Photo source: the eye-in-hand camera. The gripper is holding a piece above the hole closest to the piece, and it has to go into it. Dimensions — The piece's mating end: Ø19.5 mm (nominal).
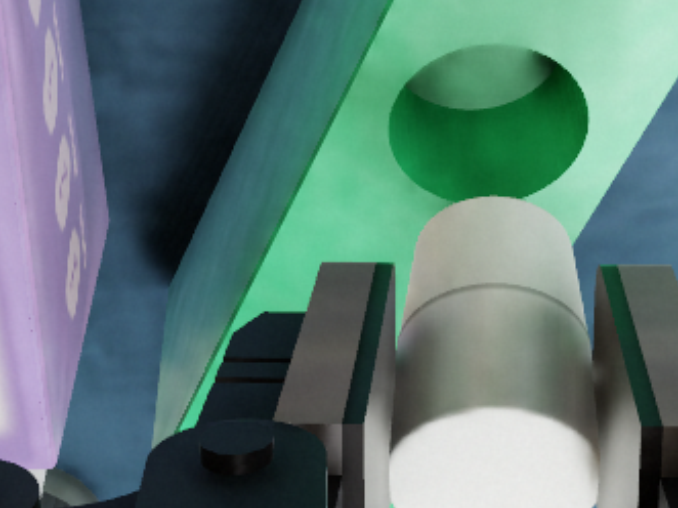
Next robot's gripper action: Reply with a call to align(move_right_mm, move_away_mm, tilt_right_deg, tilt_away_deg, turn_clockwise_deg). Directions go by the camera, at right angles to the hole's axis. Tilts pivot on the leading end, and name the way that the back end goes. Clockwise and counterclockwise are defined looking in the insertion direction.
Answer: align(1.4, -8.0, 5, -2, 0)
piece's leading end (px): [493, 251]
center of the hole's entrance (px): [489, 127]
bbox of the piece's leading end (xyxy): [414, 193, 572, 306]
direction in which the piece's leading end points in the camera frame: [-0.01, -0.62, 0.79]
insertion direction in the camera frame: [-0.10, -0.58, 0.81]
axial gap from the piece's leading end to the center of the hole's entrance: 11.2 mm
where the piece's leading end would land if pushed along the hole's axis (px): [484, 184]
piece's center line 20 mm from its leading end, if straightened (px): [512, 390]
